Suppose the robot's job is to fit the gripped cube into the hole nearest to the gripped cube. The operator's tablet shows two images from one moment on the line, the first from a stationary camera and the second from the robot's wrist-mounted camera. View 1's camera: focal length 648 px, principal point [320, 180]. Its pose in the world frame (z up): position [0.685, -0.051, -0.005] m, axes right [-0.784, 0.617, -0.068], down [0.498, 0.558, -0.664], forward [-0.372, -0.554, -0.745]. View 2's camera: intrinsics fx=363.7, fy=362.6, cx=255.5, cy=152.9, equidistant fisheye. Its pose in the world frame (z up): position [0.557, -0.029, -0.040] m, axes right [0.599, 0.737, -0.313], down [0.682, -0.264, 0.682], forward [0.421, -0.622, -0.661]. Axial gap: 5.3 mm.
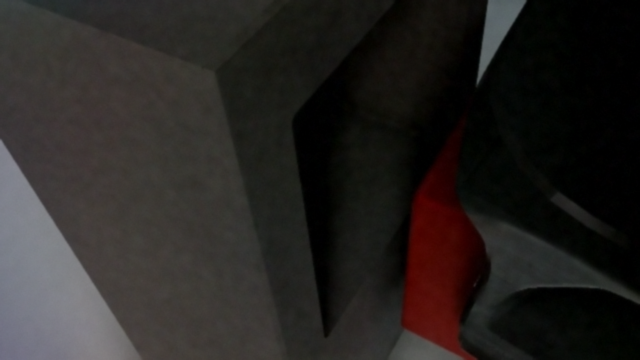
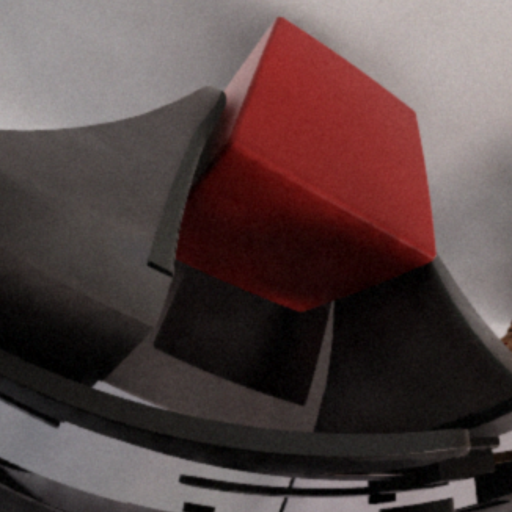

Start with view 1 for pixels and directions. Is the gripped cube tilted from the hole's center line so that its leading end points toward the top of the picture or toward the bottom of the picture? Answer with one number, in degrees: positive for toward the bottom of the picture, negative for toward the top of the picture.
-2
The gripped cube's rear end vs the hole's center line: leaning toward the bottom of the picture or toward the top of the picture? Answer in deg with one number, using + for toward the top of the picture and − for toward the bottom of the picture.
-2
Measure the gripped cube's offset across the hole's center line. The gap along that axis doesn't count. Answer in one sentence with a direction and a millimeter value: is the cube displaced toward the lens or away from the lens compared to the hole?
It is displaced 28.3 mm away from the lens.
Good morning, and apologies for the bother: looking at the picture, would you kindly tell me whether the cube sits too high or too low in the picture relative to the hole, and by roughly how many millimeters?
Too low, by 2.3 mm
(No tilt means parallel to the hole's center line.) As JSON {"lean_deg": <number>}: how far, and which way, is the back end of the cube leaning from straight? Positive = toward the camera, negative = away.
{"lean_deg": -3}
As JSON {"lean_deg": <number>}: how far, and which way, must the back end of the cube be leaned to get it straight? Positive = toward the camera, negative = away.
{"lean_deg": 3}
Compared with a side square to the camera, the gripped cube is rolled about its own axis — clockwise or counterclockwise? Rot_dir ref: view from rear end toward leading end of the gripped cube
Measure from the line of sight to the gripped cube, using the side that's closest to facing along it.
clockwise
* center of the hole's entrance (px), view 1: [397, 136]
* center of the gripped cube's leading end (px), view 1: [459, 173]
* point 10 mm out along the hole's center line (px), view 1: [456, 157]
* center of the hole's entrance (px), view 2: [261, 304]
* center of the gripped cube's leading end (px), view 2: [247, 213]
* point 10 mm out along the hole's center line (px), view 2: [279, 299]
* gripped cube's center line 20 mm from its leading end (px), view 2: [282, 183]
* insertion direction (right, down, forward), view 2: [-0.49, 0.48, 0.73]
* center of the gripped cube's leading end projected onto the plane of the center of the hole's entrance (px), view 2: [239, 219]
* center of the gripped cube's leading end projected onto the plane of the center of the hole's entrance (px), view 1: [434, 164]
